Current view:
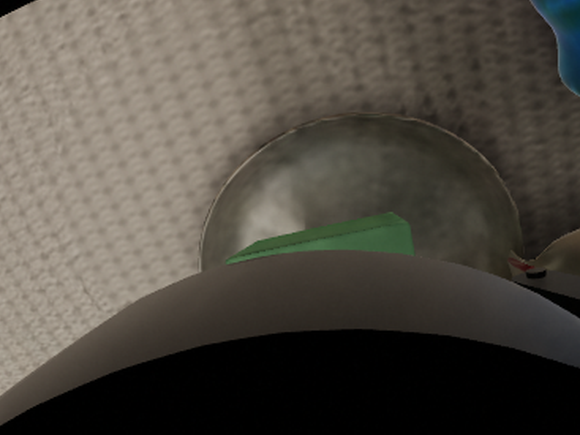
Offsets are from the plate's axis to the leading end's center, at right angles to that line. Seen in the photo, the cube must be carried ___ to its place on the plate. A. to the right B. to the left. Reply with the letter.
A
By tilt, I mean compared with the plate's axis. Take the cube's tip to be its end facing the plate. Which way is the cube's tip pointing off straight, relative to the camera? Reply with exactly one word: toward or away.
away
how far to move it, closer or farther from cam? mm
farther, 12.4 mm
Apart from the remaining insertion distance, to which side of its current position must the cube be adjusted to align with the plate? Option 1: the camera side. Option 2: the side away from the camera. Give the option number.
2
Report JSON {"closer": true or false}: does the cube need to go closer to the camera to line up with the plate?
{"closer": false}
